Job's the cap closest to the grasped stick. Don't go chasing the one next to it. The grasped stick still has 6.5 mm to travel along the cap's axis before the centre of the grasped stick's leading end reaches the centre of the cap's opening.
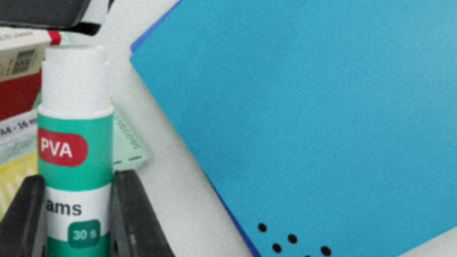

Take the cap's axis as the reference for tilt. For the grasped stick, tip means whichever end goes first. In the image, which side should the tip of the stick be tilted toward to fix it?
Right
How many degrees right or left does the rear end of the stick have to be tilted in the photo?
6.5° left.
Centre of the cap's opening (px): (67, 20)
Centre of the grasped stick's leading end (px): (76, 46)
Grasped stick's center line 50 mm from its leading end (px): (74, 241)
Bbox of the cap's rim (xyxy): [34, 15, 101, 24]
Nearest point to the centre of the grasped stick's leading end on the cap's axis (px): (64, 44)
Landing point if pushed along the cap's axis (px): (79, 21)
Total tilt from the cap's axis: 6.5°
